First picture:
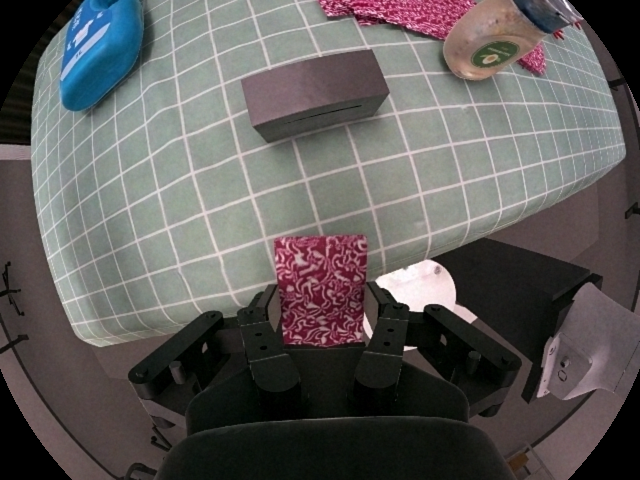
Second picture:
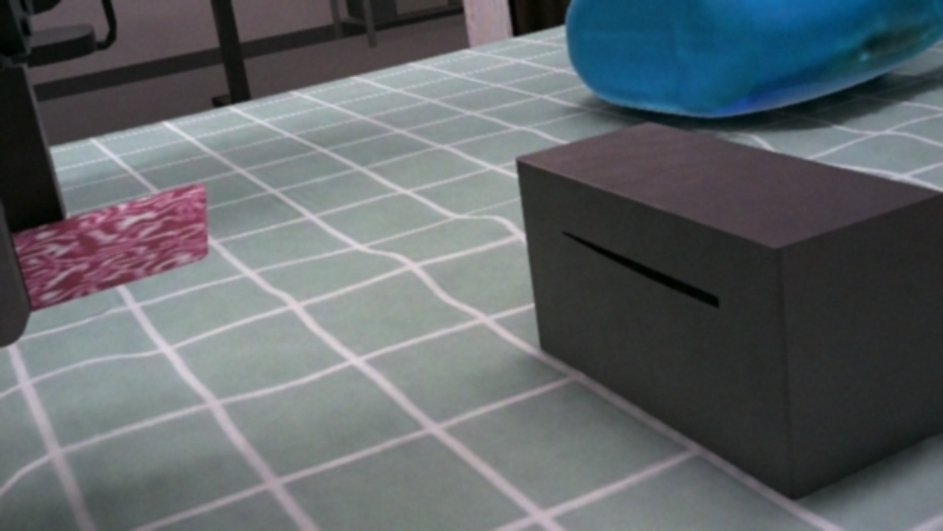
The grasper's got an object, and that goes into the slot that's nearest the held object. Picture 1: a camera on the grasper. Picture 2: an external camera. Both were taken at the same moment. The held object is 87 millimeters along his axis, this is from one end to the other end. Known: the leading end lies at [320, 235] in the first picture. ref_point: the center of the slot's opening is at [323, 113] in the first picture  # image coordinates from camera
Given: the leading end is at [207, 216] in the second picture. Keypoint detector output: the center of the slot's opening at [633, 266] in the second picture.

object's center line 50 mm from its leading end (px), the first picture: [322, 309]
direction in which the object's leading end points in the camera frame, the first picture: [-0.03, -0.97, -0.25]
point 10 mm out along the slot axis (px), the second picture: [593, 279]
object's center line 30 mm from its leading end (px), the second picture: [54, 258]
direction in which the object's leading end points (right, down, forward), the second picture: [0.95, -0.28, 0.13]
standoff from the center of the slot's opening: 80 mm
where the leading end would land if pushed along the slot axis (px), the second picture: [558, 125]
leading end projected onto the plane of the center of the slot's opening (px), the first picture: [284, 109]
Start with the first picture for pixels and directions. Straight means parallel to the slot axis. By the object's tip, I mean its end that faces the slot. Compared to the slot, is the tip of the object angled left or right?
Right.
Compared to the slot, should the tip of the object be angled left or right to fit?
Left.
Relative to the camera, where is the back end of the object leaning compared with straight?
Away from the camera
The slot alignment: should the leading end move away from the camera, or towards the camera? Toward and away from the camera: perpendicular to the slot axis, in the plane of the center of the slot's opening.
away
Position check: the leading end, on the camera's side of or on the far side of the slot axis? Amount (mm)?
camera's side, 28 mm
